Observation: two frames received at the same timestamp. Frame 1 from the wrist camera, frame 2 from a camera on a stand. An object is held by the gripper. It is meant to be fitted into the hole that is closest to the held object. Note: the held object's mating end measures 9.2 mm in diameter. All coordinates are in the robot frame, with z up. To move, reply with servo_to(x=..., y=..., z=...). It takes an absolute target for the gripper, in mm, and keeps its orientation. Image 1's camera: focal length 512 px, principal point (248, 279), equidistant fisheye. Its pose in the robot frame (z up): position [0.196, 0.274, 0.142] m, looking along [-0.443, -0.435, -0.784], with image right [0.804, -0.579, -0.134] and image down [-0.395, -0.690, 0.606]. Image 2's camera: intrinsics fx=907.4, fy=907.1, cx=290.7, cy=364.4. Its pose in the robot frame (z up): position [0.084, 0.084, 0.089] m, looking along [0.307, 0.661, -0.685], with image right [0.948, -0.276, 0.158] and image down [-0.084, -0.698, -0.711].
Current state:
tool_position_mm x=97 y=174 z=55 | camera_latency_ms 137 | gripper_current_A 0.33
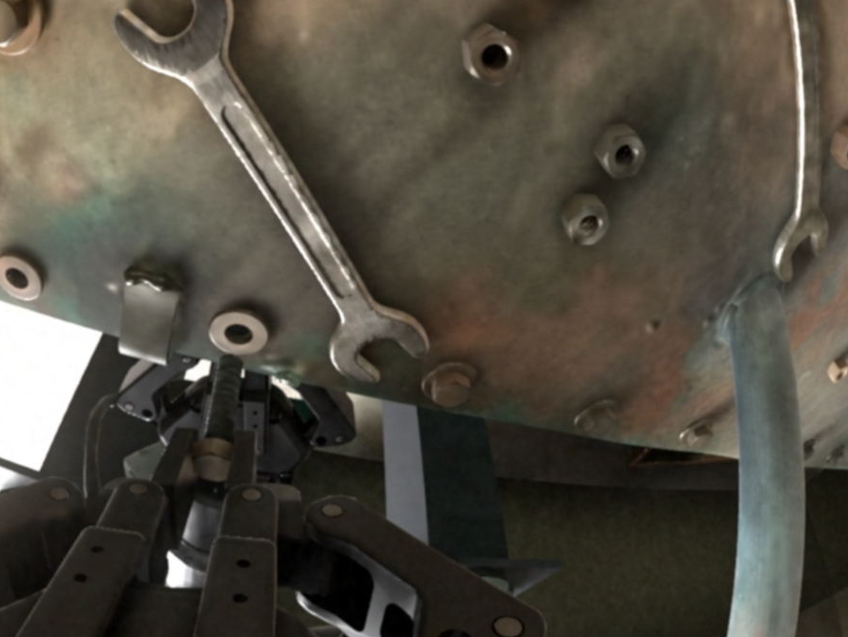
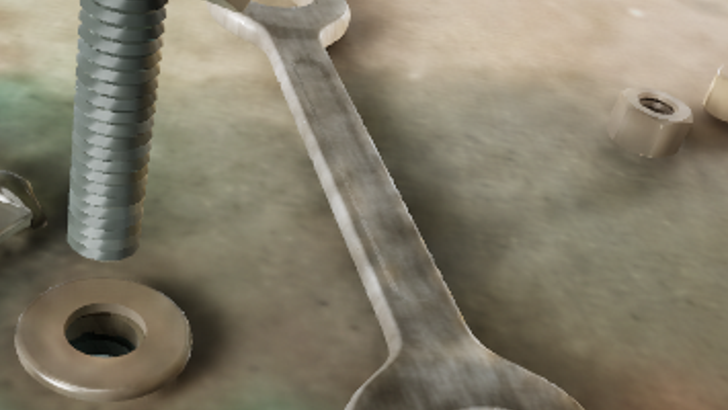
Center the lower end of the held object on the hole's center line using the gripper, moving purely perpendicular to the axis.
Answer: servo_to(x=97, y=174, z=55)
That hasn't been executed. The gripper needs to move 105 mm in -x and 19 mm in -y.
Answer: servo_to(x=-8, y=155, z=55)
